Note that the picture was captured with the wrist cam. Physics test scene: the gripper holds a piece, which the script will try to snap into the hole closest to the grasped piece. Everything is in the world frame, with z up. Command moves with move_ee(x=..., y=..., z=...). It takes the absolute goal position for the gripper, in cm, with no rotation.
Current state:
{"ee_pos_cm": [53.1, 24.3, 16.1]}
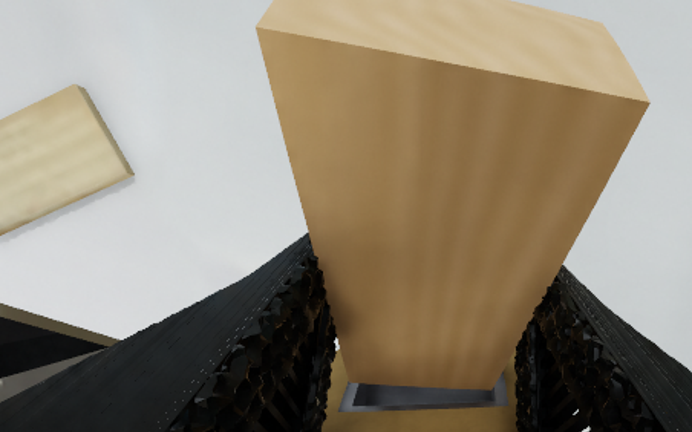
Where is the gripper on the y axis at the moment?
24.3 cm
